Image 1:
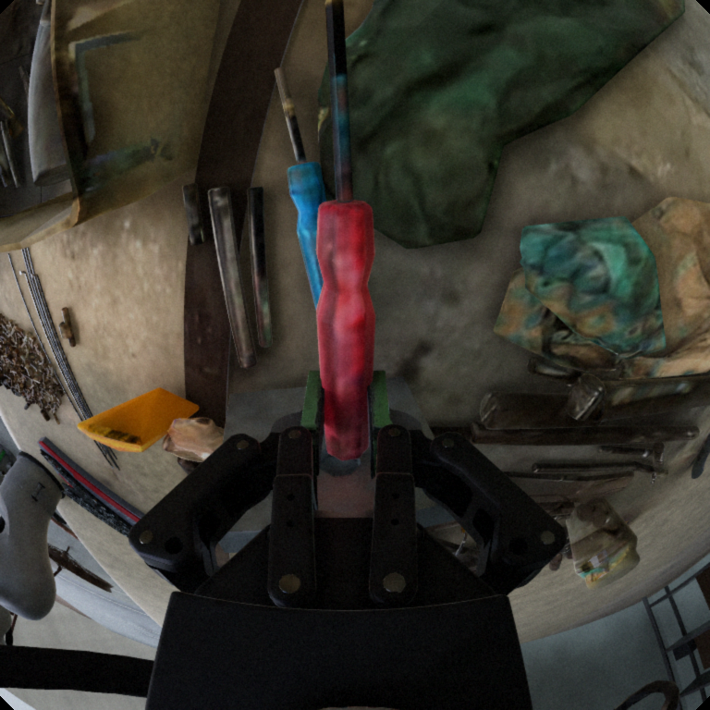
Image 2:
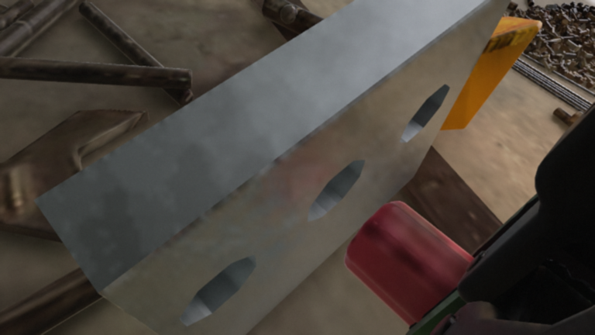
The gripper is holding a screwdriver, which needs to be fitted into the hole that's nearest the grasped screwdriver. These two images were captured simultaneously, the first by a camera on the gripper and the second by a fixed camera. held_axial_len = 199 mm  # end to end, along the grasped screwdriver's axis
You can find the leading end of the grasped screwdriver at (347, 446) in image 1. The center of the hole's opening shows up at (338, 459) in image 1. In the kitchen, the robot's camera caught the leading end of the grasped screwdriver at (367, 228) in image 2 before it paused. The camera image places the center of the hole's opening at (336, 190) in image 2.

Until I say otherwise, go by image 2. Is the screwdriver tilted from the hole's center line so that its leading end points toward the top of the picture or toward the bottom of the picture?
Down

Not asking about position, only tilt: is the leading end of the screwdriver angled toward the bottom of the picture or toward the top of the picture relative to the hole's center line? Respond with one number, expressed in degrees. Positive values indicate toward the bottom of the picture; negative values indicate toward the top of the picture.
2

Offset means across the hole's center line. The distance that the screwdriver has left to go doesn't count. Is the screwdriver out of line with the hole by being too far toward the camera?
Yes

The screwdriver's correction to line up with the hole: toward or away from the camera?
Away

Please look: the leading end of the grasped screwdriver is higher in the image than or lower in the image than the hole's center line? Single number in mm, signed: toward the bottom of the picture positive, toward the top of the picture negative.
2.1

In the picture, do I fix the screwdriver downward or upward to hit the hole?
Fix it upward in the picture.

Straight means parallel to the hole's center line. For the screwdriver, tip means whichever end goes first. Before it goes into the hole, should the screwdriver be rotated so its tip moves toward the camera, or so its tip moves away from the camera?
It should be rotated so its tip moves toward the camera.

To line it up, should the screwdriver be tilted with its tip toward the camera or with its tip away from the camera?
Tilt it 2° with its tip toward the camera.
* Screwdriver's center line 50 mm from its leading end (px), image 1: (345, 373)
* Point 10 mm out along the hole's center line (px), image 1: (338, 448)
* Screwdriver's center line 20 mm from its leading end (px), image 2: (426, 279)
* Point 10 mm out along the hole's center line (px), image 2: (360, 213)
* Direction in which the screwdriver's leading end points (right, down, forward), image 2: [-0.70, -0.59, 0.39]
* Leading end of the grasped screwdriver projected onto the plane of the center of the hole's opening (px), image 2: (328, 192)
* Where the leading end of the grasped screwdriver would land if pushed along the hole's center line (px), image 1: (347, 464)
